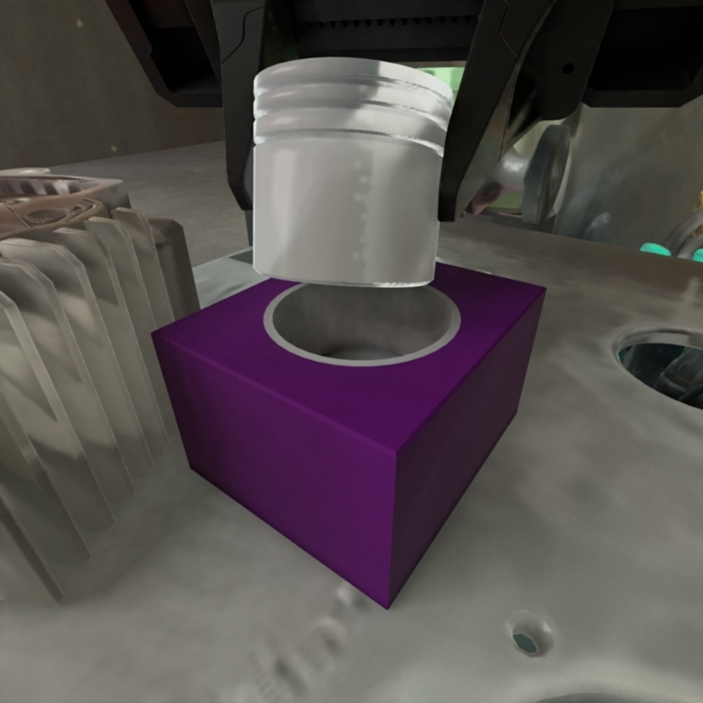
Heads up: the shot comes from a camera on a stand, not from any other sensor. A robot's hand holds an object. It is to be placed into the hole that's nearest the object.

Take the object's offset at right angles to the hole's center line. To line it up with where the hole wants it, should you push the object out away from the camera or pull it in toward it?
Pull in
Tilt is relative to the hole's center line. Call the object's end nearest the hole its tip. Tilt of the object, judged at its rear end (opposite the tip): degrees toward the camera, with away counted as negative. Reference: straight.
-18°
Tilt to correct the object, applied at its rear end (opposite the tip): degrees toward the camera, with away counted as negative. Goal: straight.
18°
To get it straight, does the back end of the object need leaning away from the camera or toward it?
Toward the camera
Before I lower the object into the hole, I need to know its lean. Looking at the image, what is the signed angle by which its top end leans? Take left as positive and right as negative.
-4°
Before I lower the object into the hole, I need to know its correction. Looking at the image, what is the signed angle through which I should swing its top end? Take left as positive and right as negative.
4°
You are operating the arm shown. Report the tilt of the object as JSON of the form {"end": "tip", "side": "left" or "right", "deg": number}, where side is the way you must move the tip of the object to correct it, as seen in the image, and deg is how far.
{"end": "tip", "side": "right", "deg": 4}
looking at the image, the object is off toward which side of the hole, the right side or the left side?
the left side
